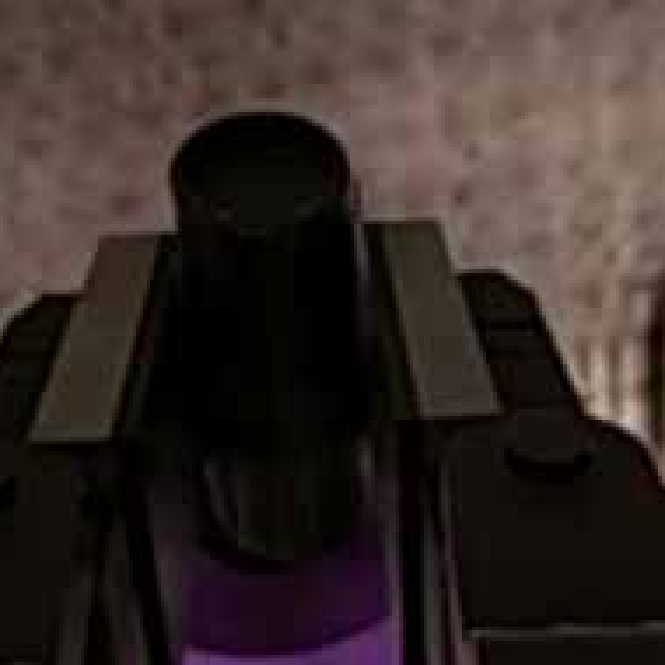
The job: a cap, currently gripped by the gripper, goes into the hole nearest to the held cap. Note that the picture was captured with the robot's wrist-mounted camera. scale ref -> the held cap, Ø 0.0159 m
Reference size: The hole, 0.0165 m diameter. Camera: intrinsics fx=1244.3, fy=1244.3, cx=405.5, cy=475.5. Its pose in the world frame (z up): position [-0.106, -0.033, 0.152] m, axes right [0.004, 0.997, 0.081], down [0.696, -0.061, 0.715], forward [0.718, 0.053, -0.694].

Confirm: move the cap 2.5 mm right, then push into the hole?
Not yet. That move goes the wrong way. Tilt the cap's tail end 9° farther from the camera, pivoting on its leading end. Move the cap 2.5 mm left. Then push it straight in.
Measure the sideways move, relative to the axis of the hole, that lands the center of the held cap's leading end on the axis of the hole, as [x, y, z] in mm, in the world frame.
[0.0, -2.5, 0.3]
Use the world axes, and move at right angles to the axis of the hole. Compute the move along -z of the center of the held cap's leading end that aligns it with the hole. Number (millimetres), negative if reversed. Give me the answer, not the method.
-0.3
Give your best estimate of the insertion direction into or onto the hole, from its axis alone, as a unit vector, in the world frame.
[1.00, 0.00, 0.00]
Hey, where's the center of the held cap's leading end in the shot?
[293, 498]
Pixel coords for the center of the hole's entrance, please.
[269, 511]
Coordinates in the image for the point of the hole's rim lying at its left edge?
[189, 520]
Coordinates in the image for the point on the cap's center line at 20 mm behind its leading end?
[280, 372]
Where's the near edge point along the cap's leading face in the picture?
[300, 564]
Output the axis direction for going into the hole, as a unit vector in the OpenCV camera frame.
[0.00, 0.70, 0.72]
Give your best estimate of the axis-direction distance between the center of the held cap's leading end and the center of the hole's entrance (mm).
1.5
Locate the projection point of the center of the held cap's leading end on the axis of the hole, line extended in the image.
[268, 501]
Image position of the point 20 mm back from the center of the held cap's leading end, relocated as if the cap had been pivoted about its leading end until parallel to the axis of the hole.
[277, 348]
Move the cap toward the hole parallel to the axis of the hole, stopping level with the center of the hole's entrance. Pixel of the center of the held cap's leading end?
[294, 507]
